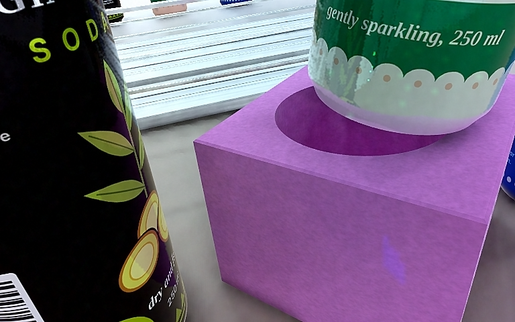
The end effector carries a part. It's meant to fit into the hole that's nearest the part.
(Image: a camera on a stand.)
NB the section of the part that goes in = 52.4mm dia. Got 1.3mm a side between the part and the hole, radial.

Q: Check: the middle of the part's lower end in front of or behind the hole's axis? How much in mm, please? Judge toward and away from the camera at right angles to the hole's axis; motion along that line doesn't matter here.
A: In front, 3.5 mm
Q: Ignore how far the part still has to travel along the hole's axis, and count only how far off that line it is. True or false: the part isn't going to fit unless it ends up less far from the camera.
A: False
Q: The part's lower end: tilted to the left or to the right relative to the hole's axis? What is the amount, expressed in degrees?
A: Left, 9°
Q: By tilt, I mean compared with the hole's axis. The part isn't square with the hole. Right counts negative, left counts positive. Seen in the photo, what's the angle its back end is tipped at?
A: -9°
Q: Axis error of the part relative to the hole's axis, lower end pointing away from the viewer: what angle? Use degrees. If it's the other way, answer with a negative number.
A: 0
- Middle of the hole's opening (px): [360, 111]
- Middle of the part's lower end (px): [392, 96]
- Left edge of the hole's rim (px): [276, 108]
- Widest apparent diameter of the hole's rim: 180 px
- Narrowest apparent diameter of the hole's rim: 76 px
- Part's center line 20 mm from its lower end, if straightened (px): [398, 28]
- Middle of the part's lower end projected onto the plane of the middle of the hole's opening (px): [390, 116]
